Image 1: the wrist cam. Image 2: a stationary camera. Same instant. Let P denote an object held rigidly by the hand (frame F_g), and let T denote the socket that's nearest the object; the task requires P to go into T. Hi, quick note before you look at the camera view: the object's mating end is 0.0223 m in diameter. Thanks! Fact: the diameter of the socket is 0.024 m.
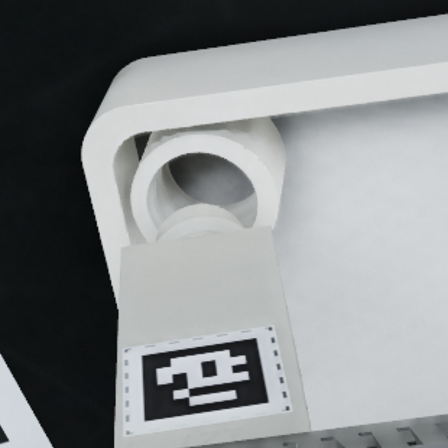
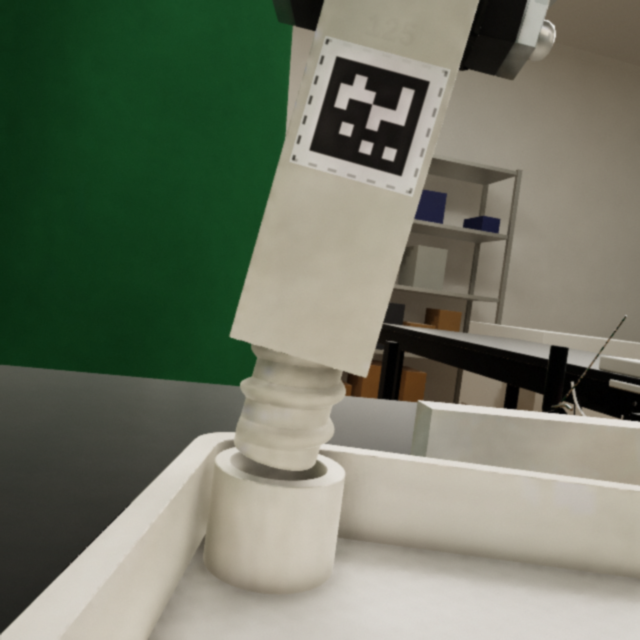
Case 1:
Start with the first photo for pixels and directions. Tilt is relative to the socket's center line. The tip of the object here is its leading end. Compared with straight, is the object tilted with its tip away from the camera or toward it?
It's tilted with its tip away from the camera.

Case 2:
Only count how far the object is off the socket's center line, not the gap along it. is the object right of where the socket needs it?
yes

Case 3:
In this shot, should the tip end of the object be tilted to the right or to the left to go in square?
It should be tilted to the right.

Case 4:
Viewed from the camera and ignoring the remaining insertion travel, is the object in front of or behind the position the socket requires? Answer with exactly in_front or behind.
behind
